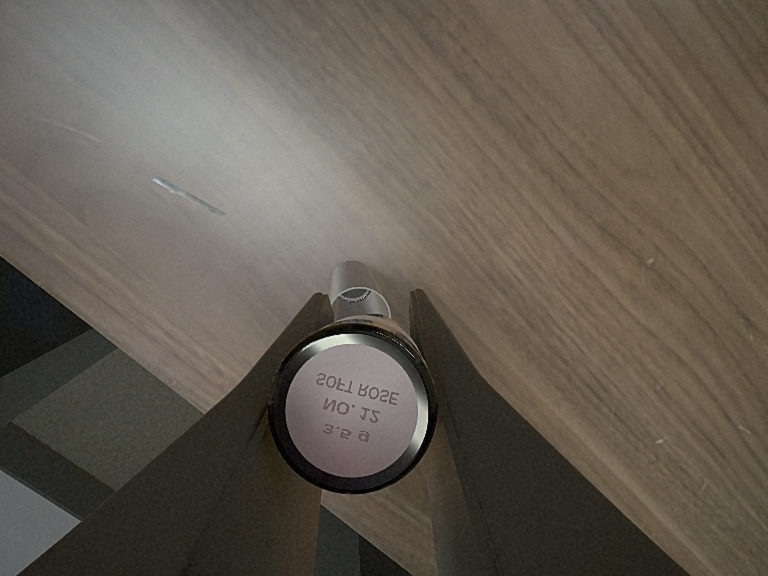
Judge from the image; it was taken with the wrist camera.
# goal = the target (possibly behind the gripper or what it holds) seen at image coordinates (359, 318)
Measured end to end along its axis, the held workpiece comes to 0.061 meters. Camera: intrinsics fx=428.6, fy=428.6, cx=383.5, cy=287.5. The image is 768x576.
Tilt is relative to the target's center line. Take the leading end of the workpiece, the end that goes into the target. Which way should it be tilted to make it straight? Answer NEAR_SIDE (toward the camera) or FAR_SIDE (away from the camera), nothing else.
NEAR_SIDE
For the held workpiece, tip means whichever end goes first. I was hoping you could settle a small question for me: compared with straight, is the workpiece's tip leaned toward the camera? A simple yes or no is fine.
No
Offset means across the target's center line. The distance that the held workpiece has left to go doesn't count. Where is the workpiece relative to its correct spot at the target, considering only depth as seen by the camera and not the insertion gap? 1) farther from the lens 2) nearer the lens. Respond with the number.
1
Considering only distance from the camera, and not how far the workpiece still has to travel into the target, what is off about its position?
It is too far from the camera
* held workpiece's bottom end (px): (374, 345)
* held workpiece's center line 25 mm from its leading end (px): (368, 360)
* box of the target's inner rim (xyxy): [328, 288, 389, 347]
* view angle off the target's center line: 16°
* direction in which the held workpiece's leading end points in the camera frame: [0.02, 0.02, 1.00]
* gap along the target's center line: 20.7 mm
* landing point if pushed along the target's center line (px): (368, 321)
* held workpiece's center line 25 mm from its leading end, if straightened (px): (385, 389)
